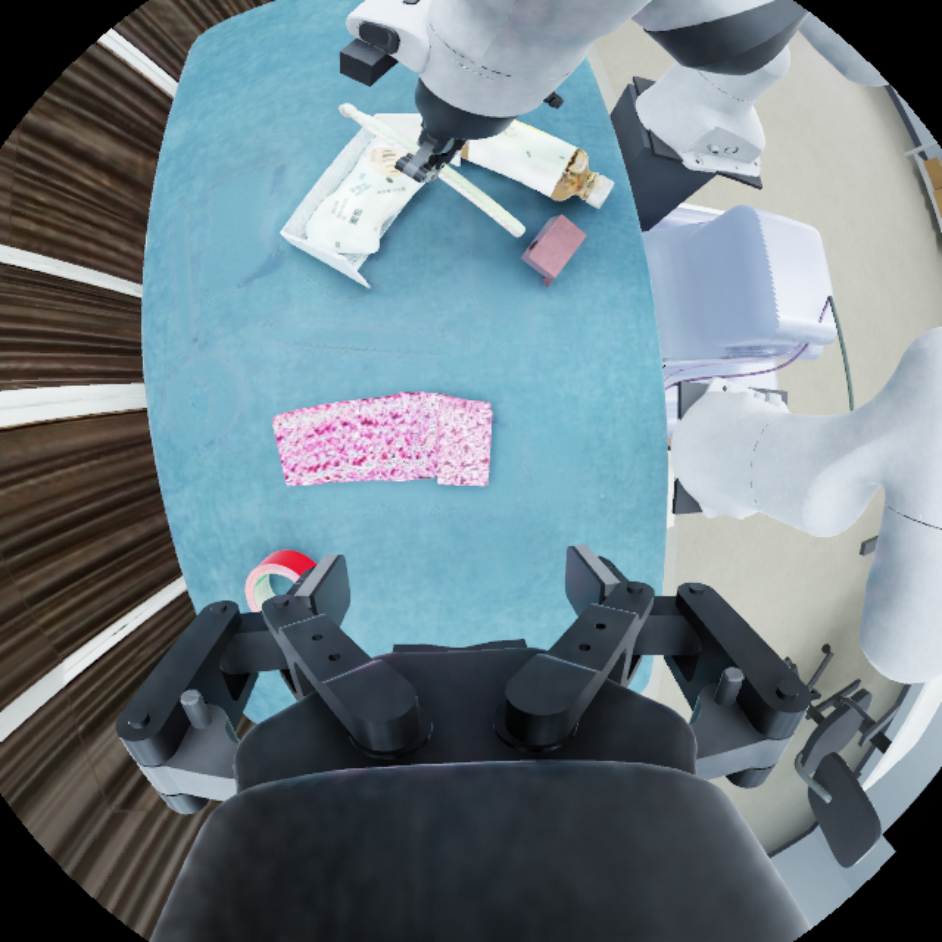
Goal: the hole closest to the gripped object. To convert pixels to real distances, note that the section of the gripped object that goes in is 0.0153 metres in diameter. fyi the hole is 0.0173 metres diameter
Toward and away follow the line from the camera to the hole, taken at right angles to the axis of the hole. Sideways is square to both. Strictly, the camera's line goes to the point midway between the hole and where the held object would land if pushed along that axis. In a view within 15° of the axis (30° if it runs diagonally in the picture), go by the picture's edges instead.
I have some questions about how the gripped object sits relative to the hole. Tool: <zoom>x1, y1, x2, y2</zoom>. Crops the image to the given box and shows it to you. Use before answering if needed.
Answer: <zoom>430, 200, 580, 350</zoom>
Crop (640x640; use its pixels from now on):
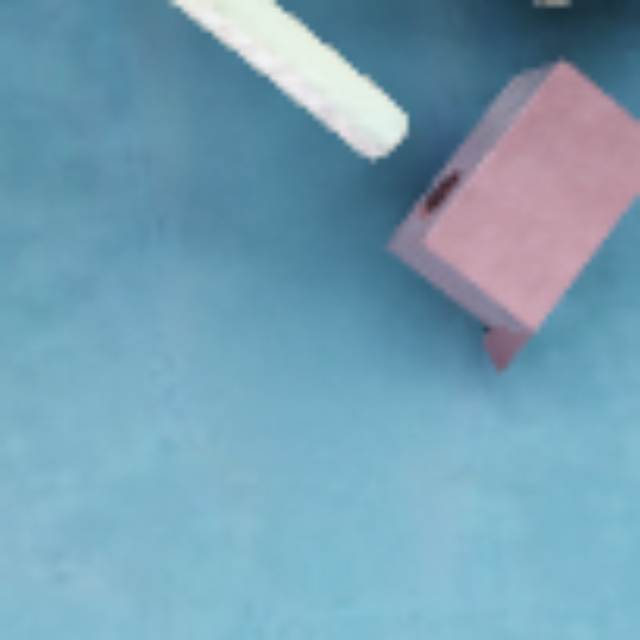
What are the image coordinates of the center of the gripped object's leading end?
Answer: (391, 140)
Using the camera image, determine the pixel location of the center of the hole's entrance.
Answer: (439, 195)
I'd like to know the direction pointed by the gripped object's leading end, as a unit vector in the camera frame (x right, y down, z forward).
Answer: [0.76, 0.42, 0.49]
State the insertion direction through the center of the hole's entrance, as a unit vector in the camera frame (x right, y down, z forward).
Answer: [0.81, 0.44, 0.39]
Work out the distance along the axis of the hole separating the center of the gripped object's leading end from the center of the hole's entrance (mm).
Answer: 17.4 mm
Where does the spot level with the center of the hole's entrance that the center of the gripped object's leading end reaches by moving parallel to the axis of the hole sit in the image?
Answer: (445, 181)
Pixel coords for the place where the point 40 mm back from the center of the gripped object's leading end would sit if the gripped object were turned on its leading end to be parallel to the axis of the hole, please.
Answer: (263, 48)
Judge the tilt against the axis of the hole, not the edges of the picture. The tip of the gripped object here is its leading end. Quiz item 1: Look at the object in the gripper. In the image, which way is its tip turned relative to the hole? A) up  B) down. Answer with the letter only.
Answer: B
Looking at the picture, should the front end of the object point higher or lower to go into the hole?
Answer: higher
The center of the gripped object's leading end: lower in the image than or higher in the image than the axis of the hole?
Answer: Higher
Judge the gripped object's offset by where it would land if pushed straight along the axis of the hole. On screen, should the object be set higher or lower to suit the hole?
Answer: lower
